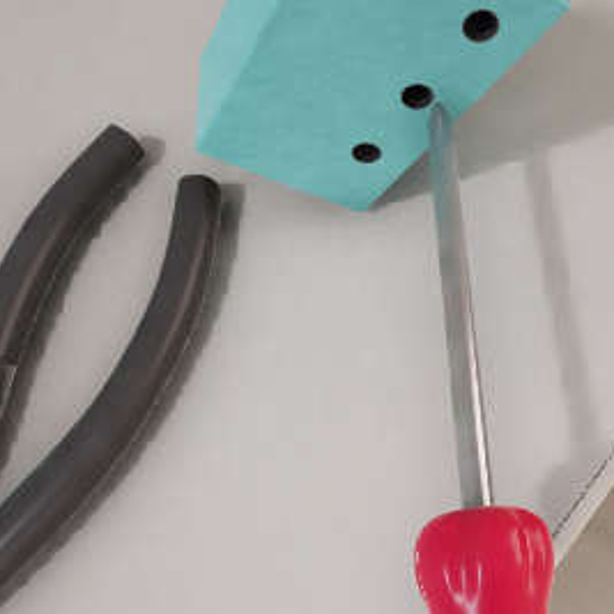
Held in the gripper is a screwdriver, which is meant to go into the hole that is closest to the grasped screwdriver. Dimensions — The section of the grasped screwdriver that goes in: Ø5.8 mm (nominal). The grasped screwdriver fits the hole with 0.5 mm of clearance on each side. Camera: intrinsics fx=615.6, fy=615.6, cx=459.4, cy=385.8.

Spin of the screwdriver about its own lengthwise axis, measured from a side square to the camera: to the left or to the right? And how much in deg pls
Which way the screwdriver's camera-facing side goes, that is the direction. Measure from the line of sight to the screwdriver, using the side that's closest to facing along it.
right, 27 degrees
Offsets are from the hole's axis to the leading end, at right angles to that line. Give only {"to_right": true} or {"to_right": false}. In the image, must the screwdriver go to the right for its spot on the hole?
{"to_right": false}
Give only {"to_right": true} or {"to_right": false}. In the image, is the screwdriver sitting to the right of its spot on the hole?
{"to_right": true}
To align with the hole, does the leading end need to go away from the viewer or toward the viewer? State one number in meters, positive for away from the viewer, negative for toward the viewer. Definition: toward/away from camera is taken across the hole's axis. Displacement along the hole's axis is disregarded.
0.0001
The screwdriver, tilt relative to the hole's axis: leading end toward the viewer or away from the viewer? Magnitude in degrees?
away, 1 degree
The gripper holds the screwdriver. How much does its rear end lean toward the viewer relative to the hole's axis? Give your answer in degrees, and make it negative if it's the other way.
1
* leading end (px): [437, 103]
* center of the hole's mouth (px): [417, 97]
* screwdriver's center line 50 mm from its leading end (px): [456, 298]
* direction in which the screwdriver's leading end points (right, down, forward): [-0.09, -0.93, 0.35]
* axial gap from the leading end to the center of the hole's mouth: 0.0024 m
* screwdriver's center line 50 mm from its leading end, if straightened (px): [455, 301]
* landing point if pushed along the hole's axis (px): [436, 95]
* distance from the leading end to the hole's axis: 0.0044 m
